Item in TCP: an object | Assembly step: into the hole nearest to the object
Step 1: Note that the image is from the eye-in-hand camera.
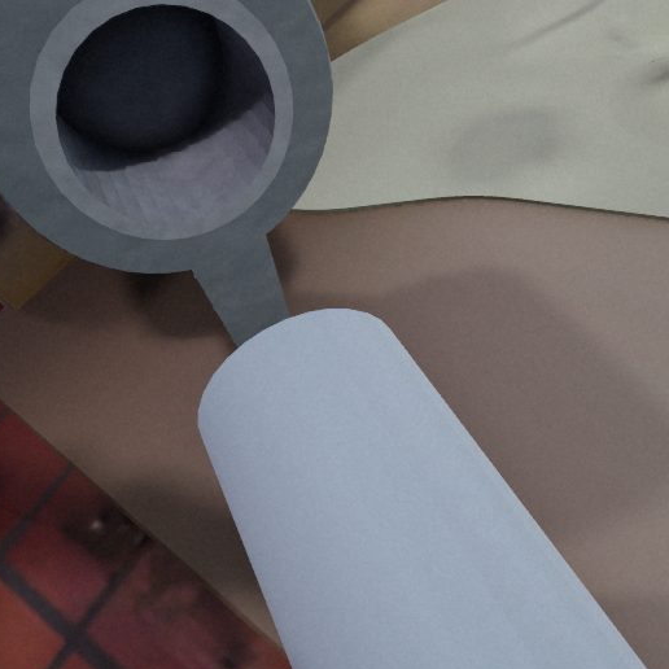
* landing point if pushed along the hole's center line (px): (206, 226)
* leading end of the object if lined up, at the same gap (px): (280, 293)
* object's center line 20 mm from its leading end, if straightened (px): (388, 540)
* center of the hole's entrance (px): (175, 128)
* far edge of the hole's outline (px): (221, 209)
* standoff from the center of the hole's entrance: 34.7 mm
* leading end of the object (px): (301, 390)
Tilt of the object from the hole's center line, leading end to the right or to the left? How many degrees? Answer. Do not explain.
1° right
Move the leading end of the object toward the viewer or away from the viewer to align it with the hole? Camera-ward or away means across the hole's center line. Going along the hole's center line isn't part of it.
toward
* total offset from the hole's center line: 15.3 mm
